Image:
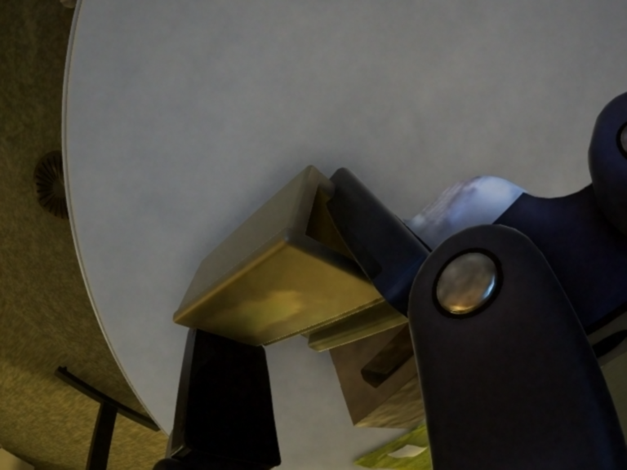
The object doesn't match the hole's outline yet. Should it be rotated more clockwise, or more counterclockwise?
It should be rotated more counterclockwise.
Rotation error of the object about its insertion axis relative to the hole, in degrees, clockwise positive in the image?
+24
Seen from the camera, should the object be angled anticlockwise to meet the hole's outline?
Yes
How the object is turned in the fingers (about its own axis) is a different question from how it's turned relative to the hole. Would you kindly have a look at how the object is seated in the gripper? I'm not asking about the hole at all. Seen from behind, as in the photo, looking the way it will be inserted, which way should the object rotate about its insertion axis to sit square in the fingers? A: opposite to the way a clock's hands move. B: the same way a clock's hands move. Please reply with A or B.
A
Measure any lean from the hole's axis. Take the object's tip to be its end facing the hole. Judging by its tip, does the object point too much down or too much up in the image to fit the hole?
down
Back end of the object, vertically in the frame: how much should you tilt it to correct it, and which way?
10°, down
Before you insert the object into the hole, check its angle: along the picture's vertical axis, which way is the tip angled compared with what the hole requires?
Down
